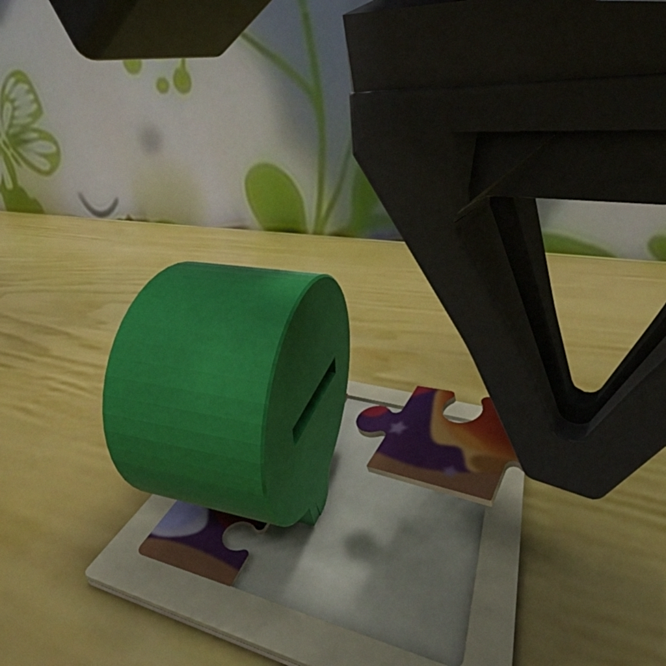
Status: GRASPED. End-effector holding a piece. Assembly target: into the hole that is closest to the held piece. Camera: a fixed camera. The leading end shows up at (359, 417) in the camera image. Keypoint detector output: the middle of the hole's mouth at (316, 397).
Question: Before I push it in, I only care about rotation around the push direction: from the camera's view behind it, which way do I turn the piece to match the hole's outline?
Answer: Clockwise
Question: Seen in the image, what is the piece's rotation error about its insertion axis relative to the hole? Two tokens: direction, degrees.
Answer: anticlockwise 8
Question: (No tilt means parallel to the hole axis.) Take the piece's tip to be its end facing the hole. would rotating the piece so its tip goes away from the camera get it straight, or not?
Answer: no
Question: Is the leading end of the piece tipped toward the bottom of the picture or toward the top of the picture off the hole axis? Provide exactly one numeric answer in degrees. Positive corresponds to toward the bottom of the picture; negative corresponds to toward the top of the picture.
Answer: -2
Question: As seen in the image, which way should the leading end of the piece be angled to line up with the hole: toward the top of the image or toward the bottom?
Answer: bottom
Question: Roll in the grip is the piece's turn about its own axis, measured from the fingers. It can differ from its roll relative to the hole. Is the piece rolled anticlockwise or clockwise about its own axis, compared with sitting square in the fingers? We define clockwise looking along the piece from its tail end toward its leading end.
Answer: anticlockwise
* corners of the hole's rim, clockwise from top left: (335, 356), (335, 372), (294, 448), (292, 429)
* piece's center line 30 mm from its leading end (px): (469, 441)
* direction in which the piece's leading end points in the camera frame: [-0.81, -0.08, 0.58]
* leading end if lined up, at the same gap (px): (358, 405)
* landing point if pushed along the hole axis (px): (317, 410)
